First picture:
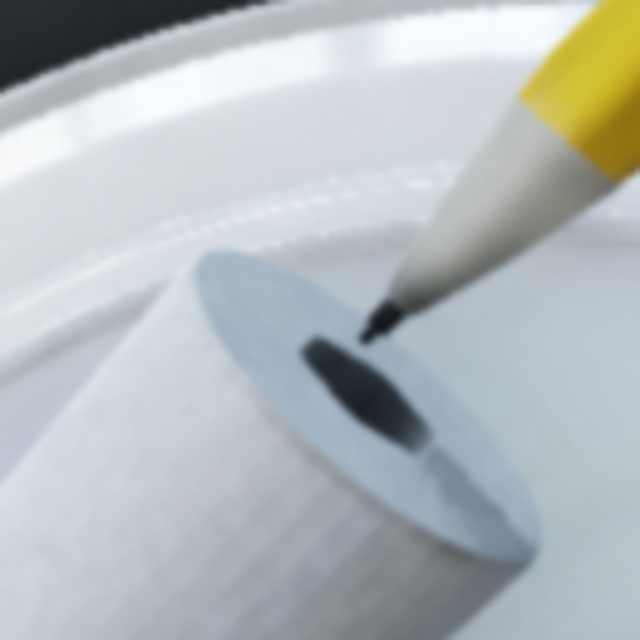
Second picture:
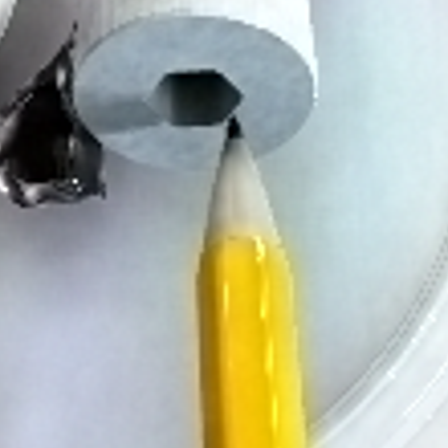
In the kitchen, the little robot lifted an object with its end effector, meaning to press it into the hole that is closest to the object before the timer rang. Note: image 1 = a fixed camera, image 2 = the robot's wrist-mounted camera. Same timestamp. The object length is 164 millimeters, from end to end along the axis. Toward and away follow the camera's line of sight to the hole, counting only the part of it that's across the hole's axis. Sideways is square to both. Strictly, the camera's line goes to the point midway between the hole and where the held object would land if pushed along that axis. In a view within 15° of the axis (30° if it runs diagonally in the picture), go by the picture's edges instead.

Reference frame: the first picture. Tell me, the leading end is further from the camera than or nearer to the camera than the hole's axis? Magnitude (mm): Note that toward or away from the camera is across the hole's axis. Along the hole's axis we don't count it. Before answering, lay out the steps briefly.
The first picture: leading end at [361, 341], hole at [368, 395]
The second picture: leading end at [233, 117], hole at [194, 99]
Let g be the gap along the axis, d the offset away from the first picture's camera, and s the offset to the right in the first picture
s ≈ -2.0 mm
In the first picture it looks 1.7 mm out along the axis: 0.95 g + 0.3 d = 1.7
In the second picture it looks 3.3 mm across the axis (right is positive): 0.53 d - 0.85 s = 3.3
Solving: g = 0.8 mm, d = 3.0 mm
=> further, 3.0 mm

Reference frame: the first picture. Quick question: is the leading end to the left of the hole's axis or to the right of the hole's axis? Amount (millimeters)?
left, 2.0 mm

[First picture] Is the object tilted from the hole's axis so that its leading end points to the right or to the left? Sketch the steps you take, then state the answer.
Leading end at [361, 341]
10 mm back along its center line: [513, 194]
If it were straight, that would be at [504, 189]
The difference has a component of 9.1 px to the right
At about 21.57 px/mm, that's 9.1 / 21.57 = 0.4 mm
Its tail end leans asin(0.4 / 10) = 2° that way, so its leading end points to the left
=> left
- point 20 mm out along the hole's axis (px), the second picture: [199, 300]
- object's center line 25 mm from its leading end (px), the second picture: [249, 388]
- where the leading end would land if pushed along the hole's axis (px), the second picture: [232, 109]
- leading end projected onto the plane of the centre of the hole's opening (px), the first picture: [349, 354]

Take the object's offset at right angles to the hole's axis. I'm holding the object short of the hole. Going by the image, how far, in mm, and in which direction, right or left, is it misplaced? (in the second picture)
3.3 mm, right

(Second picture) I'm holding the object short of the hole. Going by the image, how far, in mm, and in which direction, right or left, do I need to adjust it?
3.3 mm, left
